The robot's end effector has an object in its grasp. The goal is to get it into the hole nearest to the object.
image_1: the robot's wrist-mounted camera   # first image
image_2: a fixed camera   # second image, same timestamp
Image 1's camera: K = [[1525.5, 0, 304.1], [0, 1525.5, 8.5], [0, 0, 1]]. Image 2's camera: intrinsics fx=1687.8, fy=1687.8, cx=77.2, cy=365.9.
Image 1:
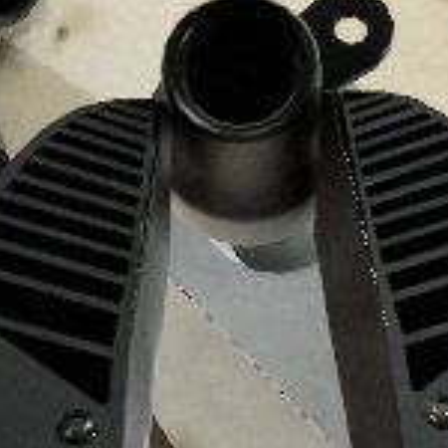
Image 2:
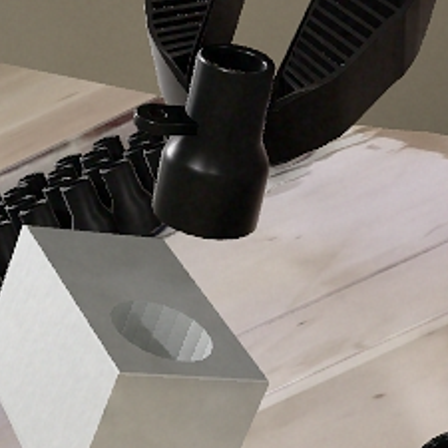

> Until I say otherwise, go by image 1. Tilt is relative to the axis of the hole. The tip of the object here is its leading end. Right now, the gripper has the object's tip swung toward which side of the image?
Left

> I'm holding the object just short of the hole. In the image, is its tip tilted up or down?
Down

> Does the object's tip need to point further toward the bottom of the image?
No

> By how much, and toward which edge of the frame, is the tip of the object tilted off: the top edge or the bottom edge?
4.6° toward the bottom edge

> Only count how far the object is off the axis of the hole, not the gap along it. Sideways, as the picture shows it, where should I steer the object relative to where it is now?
Further left

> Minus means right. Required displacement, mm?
1 mm

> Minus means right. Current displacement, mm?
-1 mm
